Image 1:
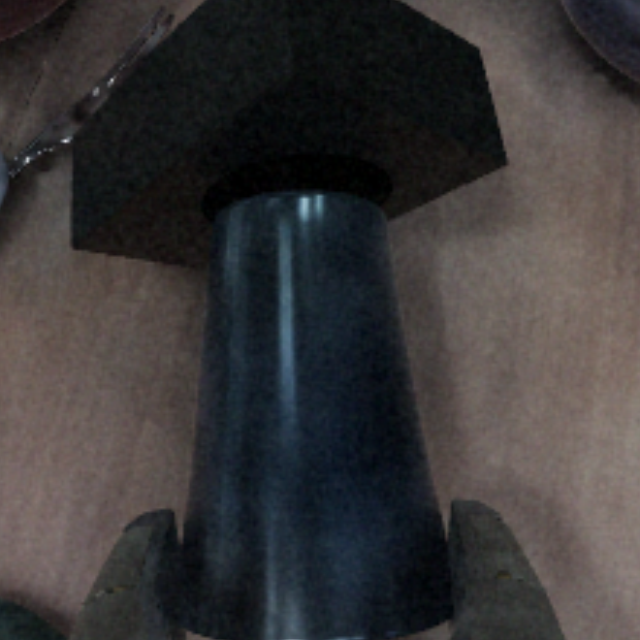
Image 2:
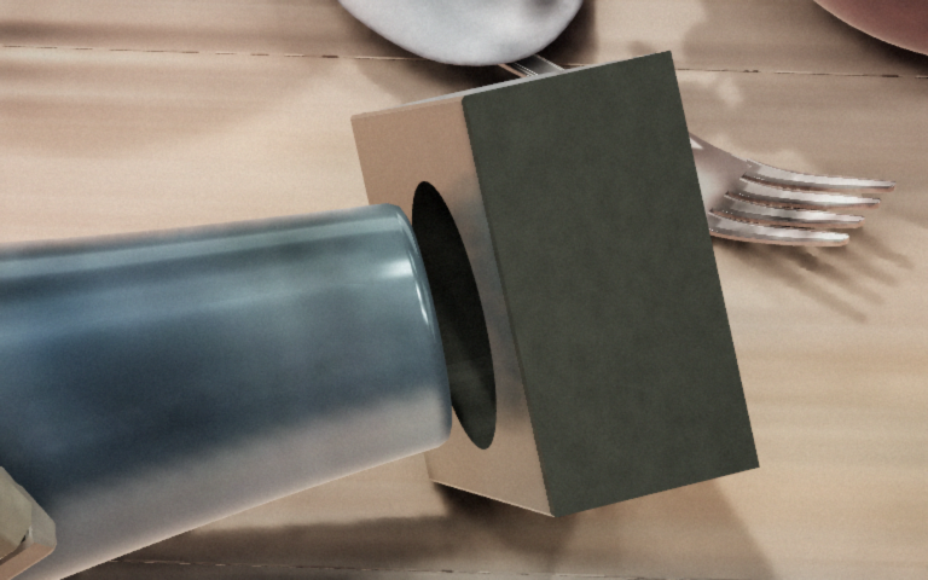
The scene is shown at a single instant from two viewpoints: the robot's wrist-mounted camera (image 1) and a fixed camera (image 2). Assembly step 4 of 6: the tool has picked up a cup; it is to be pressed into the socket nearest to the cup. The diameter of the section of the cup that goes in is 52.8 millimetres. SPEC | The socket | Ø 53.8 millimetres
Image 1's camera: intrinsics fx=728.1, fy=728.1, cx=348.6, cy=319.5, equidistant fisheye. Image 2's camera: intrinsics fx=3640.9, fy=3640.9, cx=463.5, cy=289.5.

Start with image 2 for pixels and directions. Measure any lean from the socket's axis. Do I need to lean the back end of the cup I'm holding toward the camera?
Yes.
